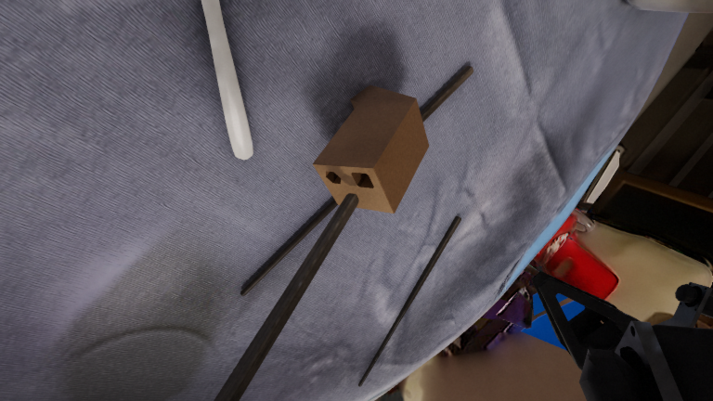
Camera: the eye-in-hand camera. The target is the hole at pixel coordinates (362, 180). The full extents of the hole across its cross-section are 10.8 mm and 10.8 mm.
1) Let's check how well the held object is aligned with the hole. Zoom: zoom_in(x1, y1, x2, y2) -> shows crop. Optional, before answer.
zoom_in(310, 150, 410, 250)
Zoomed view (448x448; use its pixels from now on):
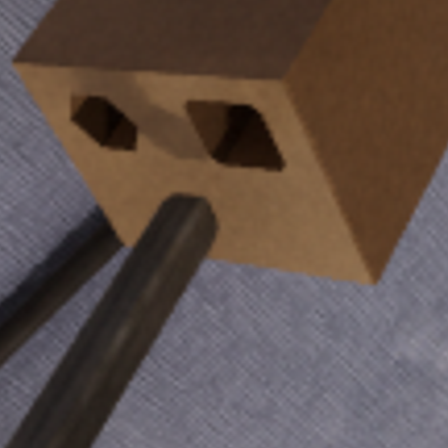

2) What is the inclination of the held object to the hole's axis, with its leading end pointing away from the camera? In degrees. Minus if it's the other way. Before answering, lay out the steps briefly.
Leading end at (197, 206)
30 mm back along its center line: (75, 404)
If it were straight, that would be at (69, 416)
The difference has a component of 11.5 px towards the camera
At about 3.32 px/mm, that's 11.5 / 3.32 = 3.5 mm
Its back end leans asin(3.5 / 30) = 7° that way, so its leading end points away from the camera
=> 7

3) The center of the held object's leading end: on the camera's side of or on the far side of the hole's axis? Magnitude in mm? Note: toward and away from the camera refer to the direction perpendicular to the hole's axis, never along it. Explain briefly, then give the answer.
Leading end at (197, 206), hole at (234, 135)
Gap along the axis ≈ 6.4 mm
Pushed straight in, it lands at (222, 166)
Its miss has a component of 33.0 px away from the camera
Scale that way ≈ 4.63 px/mm
Offset = 33.0 / 4.63 = 7.1 mm
=> Far side, 7.1 mm
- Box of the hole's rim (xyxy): [179, 98, 289, 172]
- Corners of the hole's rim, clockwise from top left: (179, 98), (257, 104), (289, 172), (213, 164)
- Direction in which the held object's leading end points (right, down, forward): [0.42, -0.69, 0.59]
